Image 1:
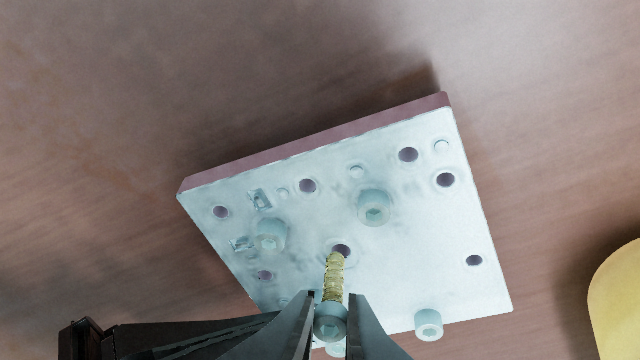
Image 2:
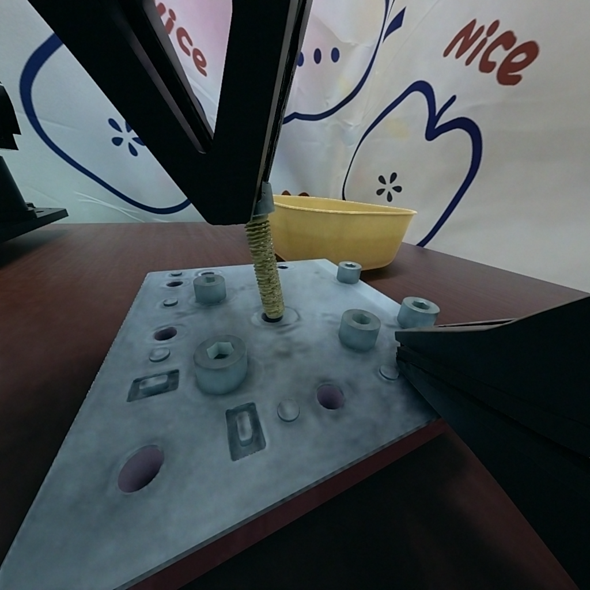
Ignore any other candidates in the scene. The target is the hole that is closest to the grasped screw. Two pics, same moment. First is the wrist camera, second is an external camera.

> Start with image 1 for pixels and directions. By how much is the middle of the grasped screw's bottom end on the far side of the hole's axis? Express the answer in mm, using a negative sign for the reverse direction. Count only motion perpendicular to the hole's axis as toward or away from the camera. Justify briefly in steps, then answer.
Image 1: leading end at (335, 257), hole at (340, 251)
Image 2: leading end at (275, 314), hole at (272, 316)
Let g be the gap along the axis, d the offset away from image 1's camera, and s the offset to the right in image 1
s ≈ -2.1 mm
In image 1 it looks 2.8 mm out along the axis: 0.7 g + 0.72 d + 0.01 s = 2.8
In image 2 it looks 1.3 mm across the axis (right is positive): 0.99 d + 0.13 s = 1.3
Solving: g = 2.4 mm, d = 1.6 mm
=> 1.6
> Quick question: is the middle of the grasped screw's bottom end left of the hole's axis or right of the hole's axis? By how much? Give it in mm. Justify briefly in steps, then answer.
Leading end at (335, 257), hole at (340, 251)
Gap along the axis ≈ 2.4 mm
Pushed straight in, it lands at (335, 253)
Its miss has a component of 5.1 px left
Scale that way ≈ 2.36 px/mm
Offset = 5.1 / 2.36 = 2.2 mm
=> 2.2 mm left
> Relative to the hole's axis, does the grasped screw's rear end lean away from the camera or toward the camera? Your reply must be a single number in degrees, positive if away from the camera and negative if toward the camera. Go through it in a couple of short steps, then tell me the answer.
Leading end at (335, 257)
30 mm back along its center line: (331, 304)
If it were straight, that would be at (330, 315)
The difference has a component of 10.3 px toward the camera
At about 1.77 px/mm, that's 10.3 / 1.77 = 5.8 mm
Its rear end leans asin(5.8 / 30) = 11° that way, so its leading end points away from the camera
=> -11
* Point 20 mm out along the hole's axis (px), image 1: (338, 287)
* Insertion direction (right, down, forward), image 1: [0.09, -0.58, 0.81]
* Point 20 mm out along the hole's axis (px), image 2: (272, 267)
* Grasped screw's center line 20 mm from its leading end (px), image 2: (265, 263)
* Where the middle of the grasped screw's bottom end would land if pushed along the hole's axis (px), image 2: (275, 319)
